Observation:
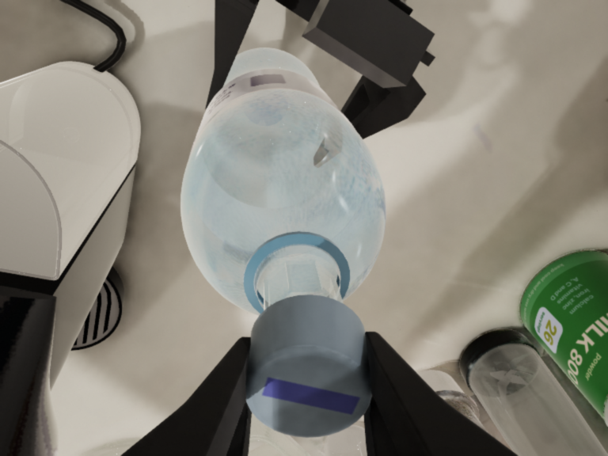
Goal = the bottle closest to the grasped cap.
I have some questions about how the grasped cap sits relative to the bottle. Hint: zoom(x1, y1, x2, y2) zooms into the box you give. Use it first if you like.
zoom(190, 220, 400, 430)
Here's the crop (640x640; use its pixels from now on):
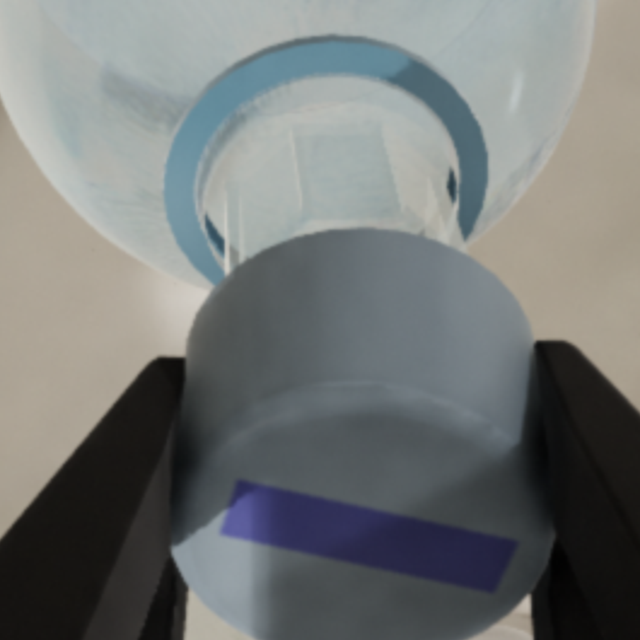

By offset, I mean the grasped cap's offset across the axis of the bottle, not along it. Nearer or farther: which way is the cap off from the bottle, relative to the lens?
Nearer

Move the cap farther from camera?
Yes

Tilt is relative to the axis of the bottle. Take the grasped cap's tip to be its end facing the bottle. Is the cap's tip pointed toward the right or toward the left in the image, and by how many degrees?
Toward the right, 7°

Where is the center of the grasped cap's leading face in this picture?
(360, 370)

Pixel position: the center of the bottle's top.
(349, 304)

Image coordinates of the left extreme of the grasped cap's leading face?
(187, 388)

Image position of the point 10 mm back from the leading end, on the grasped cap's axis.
(361, 463)

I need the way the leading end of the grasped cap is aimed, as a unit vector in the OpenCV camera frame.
[0.01, -0.47, 0.88]

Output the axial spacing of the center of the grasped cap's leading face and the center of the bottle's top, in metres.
0.0110

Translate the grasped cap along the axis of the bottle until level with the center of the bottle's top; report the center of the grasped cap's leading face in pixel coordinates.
(345, 286)

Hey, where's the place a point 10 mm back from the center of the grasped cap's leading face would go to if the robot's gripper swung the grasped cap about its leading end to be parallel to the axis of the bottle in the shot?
(377, 460)
